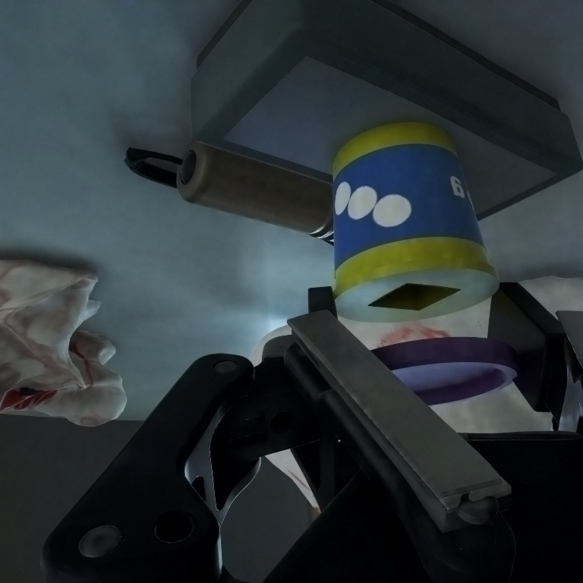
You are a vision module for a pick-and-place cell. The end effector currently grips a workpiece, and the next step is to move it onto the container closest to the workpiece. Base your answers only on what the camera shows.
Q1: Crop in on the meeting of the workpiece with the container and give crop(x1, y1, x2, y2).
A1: crop(240, 180, 560, 500)
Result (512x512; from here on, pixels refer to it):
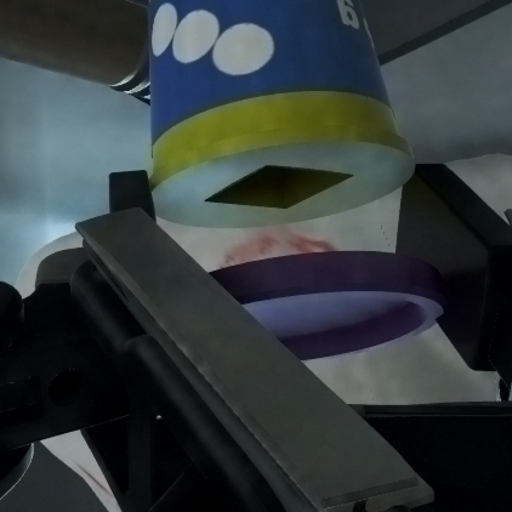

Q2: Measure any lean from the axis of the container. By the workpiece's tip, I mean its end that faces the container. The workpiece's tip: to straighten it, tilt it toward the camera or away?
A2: Toward, by 5°.

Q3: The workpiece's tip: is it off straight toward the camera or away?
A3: Away, by 5°.

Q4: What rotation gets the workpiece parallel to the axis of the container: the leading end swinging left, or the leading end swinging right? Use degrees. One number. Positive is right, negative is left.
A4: 1

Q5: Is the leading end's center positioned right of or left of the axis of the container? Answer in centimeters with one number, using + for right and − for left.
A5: -0.11

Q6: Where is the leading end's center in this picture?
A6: (287, 300)

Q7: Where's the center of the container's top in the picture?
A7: (277, 190)

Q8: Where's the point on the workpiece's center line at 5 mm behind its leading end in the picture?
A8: (291, 328)

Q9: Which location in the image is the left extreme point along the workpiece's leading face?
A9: (142, 319)

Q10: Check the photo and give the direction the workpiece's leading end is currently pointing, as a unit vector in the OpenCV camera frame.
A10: [-0.07, -0.91, 0.41]

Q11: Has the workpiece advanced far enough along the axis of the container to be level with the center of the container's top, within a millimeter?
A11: no

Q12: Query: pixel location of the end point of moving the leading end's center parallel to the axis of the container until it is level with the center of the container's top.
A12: (271, 192)

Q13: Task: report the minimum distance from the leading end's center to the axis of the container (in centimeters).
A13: 0.13
